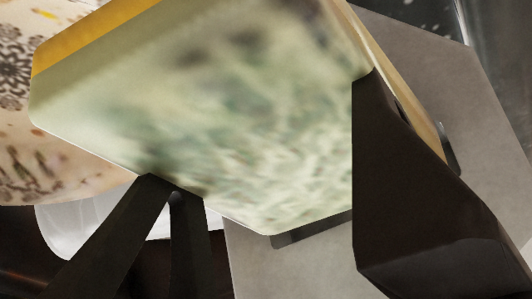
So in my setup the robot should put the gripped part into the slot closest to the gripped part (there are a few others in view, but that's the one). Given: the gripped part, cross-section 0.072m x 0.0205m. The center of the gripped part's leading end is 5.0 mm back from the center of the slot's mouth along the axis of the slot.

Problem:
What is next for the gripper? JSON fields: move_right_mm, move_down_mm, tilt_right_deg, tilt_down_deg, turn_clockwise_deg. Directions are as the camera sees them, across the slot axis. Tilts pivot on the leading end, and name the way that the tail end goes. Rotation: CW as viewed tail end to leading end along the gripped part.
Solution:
{"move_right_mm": -0.3, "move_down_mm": -0.6, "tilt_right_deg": 1, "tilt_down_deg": 1, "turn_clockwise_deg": -4}
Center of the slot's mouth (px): (353, 187)
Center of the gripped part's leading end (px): (348, 184)
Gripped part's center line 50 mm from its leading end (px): (279, 129)
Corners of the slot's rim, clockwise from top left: (261, 196), (439, 118), (463, 175), (272, 251)
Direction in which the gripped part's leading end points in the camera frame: [0.52, 0.37, 0.77]
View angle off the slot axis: 29°
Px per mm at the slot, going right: 2.6
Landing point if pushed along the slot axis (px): (353, 188)
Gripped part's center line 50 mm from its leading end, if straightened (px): (281, 130)
